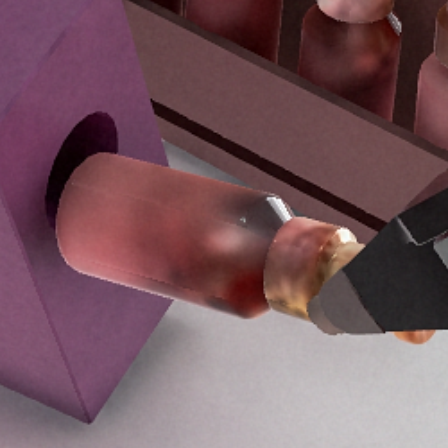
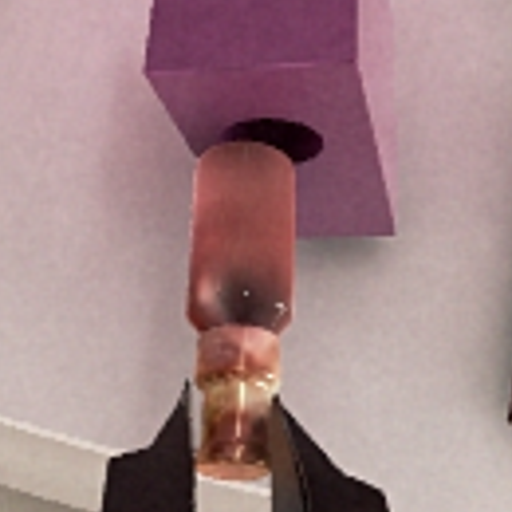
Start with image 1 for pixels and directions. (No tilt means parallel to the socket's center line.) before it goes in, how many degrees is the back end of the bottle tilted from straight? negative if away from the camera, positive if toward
+5°

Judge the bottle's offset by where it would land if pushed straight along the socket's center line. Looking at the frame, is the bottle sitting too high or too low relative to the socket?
Too low

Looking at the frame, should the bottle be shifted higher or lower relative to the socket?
Higher

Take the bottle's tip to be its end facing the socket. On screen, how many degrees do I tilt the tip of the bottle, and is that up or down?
6°, up

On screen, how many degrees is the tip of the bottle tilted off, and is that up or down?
6°, down

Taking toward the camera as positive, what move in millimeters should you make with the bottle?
-1.4 mm

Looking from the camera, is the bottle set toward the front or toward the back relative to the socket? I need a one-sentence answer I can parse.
It is set toward the front.

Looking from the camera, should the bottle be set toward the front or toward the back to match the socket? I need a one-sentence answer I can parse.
It should be set toward the back.
